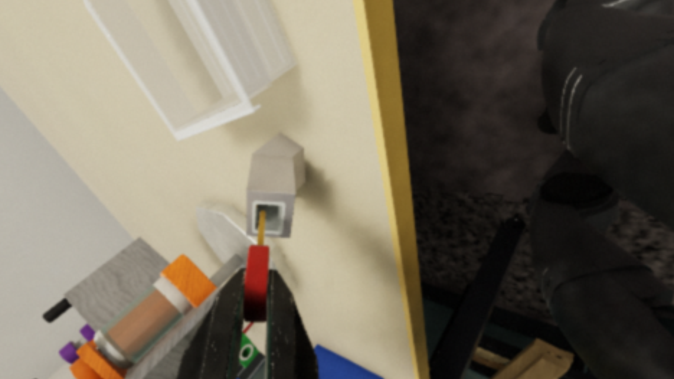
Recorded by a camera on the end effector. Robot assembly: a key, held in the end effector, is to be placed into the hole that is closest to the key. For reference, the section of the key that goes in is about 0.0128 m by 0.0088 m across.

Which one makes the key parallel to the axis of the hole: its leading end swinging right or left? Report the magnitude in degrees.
Left, 1°

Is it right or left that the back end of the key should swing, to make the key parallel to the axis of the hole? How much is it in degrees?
Right, 1°

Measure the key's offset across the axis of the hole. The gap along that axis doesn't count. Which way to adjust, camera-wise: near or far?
Far.

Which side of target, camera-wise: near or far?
Near.

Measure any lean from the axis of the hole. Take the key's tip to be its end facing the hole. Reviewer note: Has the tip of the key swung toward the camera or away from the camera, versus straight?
The tip has swung 2° toward the camera.

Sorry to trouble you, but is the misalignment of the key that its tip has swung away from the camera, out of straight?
No

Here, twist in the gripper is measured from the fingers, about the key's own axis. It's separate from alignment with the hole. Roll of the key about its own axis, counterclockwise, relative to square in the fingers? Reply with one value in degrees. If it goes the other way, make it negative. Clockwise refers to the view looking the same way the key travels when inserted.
+2

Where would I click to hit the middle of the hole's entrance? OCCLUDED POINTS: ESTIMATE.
(268, 218)

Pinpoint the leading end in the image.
(262, 215)

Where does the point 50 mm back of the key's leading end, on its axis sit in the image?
(256, 291)

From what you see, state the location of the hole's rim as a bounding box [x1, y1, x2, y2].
[255, 204, 282, 231]

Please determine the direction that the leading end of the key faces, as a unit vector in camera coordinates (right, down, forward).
[-0.01, -0.66, 0.75]

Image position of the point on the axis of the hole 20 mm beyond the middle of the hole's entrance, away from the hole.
(267, 242)

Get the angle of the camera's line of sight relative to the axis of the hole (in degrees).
38°

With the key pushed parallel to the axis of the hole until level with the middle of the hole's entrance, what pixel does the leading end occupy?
(262, 214)

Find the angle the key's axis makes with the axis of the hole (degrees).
3°

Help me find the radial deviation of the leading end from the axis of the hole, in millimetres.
3.9 mm
